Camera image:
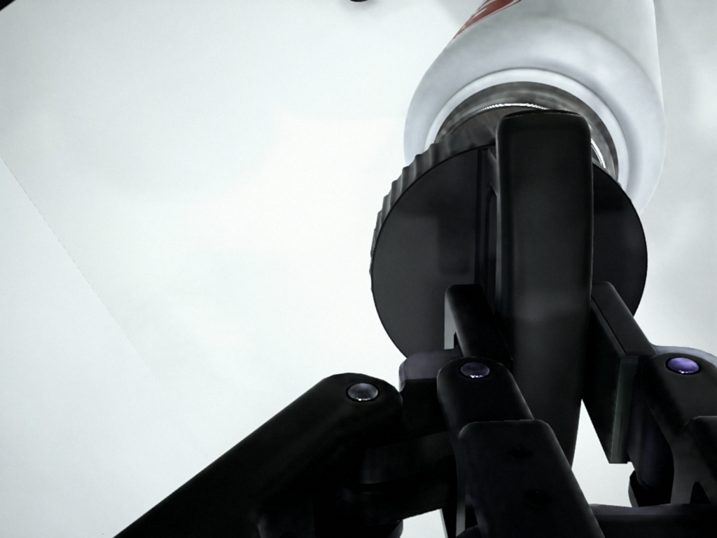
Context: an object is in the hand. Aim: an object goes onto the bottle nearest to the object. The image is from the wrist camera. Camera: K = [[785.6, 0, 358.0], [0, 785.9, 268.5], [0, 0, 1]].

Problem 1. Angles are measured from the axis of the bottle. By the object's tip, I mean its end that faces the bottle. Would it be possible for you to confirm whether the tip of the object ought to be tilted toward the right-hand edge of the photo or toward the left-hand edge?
It ought to be tilted toward the right-hand edge.
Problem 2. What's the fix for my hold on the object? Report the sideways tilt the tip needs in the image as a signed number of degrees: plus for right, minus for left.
14°
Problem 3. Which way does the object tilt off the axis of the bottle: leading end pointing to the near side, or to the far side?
Far side
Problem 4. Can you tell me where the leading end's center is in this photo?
(496, 245)
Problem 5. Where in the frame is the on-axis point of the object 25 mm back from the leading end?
(509, 281)
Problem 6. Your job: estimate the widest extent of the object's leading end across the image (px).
252 px
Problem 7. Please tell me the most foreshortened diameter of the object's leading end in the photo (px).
229 px
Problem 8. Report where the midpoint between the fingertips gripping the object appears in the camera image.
(526, 324)
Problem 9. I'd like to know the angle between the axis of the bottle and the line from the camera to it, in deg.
25 degrees
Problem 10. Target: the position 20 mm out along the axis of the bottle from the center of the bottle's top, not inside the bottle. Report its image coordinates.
(506, 218)
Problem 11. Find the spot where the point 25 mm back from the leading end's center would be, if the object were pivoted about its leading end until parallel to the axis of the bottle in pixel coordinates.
(481, 291)
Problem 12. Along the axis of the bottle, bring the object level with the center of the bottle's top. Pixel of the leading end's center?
(513, 192)
